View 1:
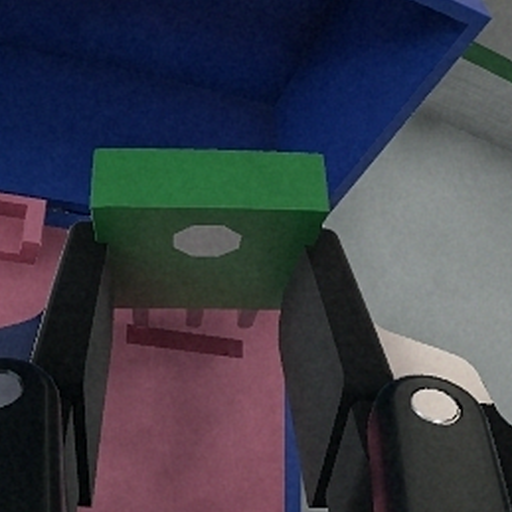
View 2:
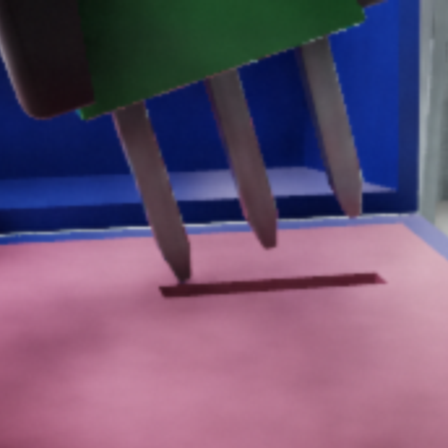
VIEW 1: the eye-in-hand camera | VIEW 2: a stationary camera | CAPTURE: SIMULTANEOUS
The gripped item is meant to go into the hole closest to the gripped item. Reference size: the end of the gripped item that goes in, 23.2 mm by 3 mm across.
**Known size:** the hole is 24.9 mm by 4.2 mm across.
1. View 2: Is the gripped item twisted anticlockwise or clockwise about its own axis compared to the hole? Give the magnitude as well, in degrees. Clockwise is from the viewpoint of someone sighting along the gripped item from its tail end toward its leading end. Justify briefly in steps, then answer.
Across its leading end, its midline runs from (177, 282) to (361, 213)
Matched to the hole, that would run from (177, 281) to (362, 214)
So it's rolled about 2° anticlockwise
=> 2° anticlockwise
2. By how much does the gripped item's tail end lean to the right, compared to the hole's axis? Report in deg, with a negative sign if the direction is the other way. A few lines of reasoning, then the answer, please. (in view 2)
Leading end at (270, 247)
20 mm back along its center line: (216, 64)
If it were straight, that would be at (273, 55)
The difference has a component of 56.0 px to the left
At about 9.9 px/mm, that's 56.0 / 9.9 = 5.7 mm
Its tail end leans asin(5.7 / 20) = 17° that way, so its leading end points to the right
=> -17
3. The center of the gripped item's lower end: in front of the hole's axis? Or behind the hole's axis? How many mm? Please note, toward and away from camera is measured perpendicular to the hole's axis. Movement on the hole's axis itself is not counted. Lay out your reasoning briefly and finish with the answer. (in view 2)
View 2: leading end at (270, 247), hole at (274, 284)
View 1: leading end at (192, 326), hole at (186, 341)
Let g be the gap along the axis, d the offset away from view 2's camera, and s the offset to the right in view 2
s ≈ -0.5 mm
In view 2 it looks 4.0 mm out along the axis: 0.95 g + 0.31 d = 4.0
In view 1 it looks 3.0 mm out along the axis: 0.43 g + 0.8 d + 0.43 s = 3.0
Solving: g = 3.5 mm, d = 2.1 mm
=> 2.1 mm behind
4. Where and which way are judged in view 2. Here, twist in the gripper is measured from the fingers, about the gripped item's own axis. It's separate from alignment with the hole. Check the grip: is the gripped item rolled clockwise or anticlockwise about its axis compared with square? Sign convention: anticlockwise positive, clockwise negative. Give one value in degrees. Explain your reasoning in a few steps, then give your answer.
Across its leading end, its midline runs from (177, 282) to (361, 213)
Square in the fingers, that would run from (177, 281) to (362, 214)
So it's rolled about 2° anticlockwise
=> 2
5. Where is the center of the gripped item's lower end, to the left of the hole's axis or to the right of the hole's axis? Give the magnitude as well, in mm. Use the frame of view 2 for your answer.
0.5 mm left
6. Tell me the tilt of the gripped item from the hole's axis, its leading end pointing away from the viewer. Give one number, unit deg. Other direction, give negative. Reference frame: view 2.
4
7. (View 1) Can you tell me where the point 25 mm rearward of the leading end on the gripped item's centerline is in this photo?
(199, 273)
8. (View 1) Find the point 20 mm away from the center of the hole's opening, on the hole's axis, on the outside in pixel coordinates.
(222, 308)
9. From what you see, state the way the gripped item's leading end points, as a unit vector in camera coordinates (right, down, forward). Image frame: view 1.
[-0.07, 0.32, 0.94]
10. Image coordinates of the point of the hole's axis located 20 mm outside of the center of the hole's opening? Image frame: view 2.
(277, 94)
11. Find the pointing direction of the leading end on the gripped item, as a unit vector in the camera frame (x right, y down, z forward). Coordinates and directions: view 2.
[0.26, 0.82, 0.51]
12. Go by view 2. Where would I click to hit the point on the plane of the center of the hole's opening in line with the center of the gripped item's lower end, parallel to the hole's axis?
(270, 278)
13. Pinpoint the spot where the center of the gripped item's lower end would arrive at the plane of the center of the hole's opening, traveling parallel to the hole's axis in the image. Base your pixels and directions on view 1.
(187, 331)
